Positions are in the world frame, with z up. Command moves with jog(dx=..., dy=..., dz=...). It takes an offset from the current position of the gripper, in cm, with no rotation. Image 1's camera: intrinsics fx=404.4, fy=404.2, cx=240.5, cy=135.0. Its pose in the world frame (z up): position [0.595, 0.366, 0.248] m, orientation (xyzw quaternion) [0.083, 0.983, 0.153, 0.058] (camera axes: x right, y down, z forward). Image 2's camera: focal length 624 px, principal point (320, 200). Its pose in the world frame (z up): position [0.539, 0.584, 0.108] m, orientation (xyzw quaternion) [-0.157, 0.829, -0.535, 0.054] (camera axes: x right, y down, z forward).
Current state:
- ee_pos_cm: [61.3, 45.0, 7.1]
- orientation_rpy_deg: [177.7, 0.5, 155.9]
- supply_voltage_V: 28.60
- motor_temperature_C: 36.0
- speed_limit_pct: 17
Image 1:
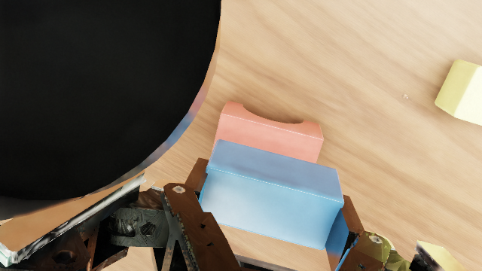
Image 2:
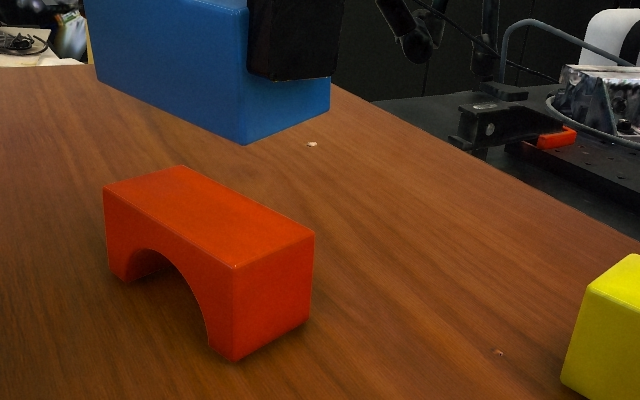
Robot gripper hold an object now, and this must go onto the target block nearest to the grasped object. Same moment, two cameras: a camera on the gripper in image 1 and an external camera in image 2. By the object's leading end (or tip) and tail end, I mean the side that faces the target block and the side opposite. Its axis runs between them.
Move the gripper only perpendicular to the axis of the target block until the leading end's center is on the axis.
jog(dx=0.3, dy=-0.3, dz=0.0)
